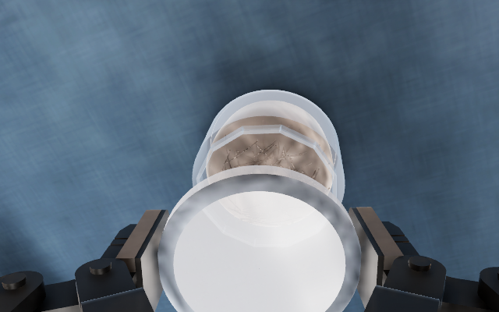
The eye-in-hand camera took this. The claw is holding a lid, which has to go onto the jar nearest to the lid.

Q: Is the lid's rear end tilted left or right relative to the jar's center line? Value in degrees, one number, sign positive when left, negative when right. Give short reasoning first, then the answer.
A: Leading end at [259, 255]
10 mm back along its center line: [259, 274]
If it were straight, that would be at [256, 278]
The difference has a component of 2.6 px right
At about 3.39 px/mm, that's 2.6 / 3.39 = 0.8 mm
Its rear end leans asin(0.8 / 10) = 5° that way, so its leading end points left
So: -5

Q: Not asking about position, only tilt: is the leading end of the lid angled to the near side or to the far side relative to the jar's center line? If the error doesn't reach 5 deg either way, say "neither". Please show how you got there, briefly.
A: If it were straight, the lid would be seen about 41° from end-on
It's seen about 33° from end-on
Its rear end leans 41 - 33 = 8° to the near side, so its leading end points to the far side
So: far side

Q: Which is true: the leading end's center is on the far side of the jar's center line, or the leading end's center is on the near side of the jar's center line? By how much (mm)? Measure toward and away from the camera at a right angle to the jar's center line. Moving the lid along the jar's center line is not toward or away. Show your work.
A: Leading end at [259, 255], jar at [266, 192]
Gap along the axis ≈ 37.0 mm
Pushed straight on, it lands at [267, 191]
Its miss has a component of 1.6 px to the near side
Scale that way ≈ 2.17 px/mm
Offset = 1.6 / 2.17 = 0.7 mm
So: 0.7 mm to the near side
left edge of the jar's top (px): [195, 182]
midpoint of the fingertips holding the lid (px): [259, 236]
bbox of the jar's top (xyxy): [195, 129, 337, 247]
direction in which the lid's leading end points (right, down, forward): [0.02, -0.36, 0.93]
